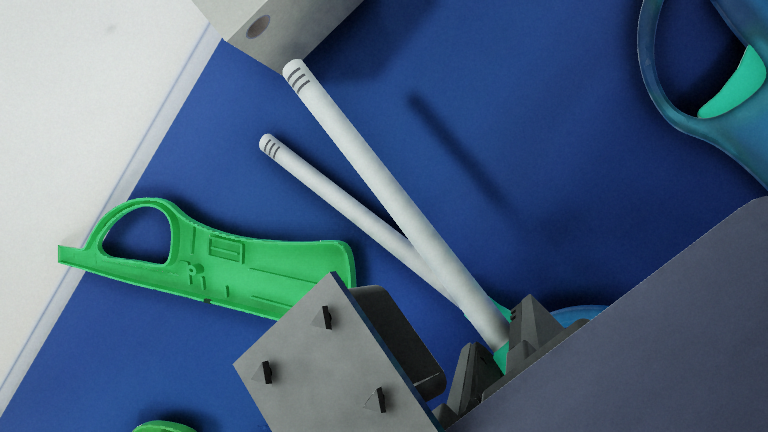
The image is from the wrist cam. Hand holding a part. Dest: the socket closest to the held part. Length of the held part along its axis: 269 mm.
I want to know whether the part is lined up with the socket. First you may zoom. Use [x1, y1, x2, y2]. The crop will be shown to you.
[200, 0, 360, 160]
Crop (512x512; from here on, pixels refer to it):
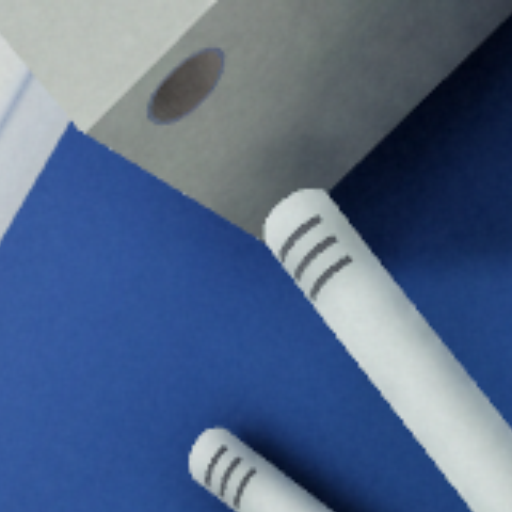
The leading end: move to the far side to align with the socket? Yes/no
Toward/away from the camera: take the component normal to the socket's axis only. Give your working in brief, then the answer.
Leading end at (289, 210), socket at (187, 86)
Gap along the axis ≈ 19.5 mm
Pushed straight in, it lands at (174, 73)
Its miss has a component of 18.3 px to the near side
Scale that way ≈ 5.21 px/mm
Offset = 18.3 / 5.21 = 3.5 mm
=> Yes
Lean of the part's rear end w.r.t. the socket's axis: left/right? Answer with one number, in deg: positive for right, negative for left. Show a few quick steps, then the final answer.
Leading end at (289, 210)
30 mm back along its center line: (472, 430)
If it were straight, that would be at (475, 429)
The difference has a component of 2.8 px left
At about 10.34 px/mm, that's 2.8 / 10.34 = 0.3 mm
Its rear end leans asin(0.3 / 30) = 1° that way, so its leading end points right
=> -1
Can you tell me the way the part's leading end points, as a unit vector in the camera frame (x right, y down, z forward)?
[-0.62, -0.76, 0.21]
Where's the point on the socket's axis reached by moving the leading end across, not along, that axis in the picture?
(301, 221)
